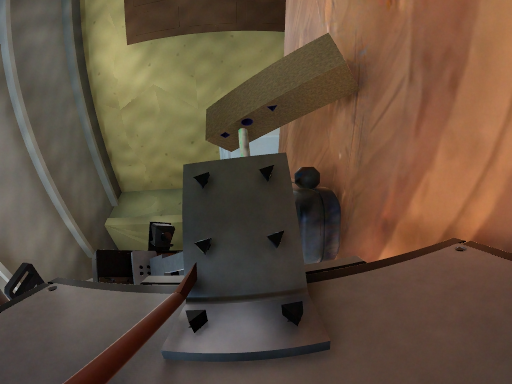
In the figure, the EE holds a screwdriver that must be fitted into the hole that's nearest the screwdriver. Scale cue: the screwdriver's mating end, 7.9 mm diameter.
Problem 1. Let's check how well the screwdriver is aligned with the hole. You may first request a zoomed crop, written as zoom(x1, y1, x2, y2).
zoom(210, 70, 310, 170)
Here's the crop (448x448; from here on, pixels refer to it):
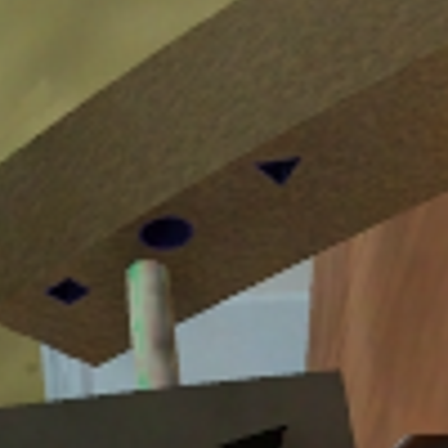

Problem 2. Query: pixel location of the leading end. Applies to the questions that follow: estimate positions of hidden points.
x=147, y=272

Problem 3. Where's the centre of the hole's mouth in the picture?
x=166, y=233

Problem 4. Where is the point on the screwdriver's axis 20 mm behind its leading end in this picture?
x=155, y=363

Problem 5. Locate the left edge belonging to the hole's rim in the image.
x=142, y=235

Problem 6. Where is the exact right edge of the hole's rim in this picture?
x=190, y=231

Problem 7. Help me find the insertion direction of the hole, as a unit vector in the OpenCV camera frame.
[-0.09, -0.94, 0.33]

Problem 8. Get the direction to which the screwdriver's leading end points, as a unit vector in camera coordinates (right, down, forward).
[-0.10, -0.92, 0.37]

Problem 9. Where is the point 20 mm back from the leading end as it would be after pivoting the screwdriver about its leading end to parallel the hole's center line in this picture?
x=154, y=365

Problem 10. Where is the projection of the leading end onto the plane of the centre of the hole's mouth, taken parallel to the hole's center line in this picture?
x=144, y=240

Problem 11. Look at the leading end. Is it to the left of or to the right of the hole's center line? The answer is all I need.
Left
